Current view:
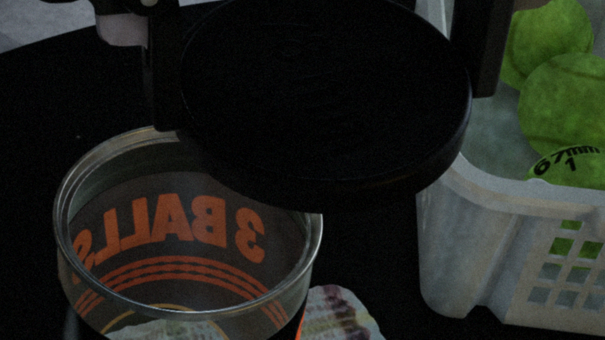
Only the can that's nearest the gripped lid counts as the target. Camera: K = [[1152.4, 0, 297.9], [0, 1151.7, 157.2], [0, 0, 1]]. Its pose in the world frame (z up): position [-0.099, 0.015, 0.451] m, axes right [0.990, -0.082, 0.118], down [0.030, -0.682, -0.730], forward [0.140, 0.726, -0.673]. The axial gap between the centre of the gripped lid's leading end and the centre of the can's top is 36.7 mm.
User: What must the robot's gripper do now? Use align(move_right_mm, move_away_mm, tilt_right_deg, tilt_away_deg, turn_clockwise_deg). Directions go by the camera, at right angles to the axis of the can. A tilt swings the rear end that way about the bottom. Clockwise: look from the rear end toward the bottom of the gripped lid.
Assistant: align(-31.2, -9.7, 3, 4, 0)
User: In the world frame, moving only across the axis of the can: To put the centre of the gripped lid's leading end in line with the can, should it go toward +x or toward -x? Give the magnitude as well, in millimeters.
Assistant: 32.2 mm -x
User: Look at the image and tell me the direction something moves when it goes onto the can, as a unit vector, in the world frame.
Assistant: [0.00, 0.00, -1.00]
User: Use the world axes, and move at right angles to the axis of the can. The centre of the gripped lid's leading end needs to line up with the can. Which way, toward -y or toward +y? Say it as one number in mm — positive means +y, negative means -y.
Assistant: -5.3
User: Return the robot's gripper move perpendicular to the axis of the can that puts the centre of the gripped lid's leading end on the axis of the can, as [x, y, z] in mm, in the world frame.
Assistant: [-32.2, -5.3, 0.0]
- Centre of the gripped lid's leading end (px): [318, 102]
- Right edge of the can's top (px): [323, 227]
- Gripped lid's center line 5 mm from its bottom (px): [320, 88]
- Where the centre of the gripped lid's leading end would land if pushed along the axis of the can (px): [302, 200]
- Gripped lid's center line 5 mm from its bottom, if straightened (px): [321, 87]
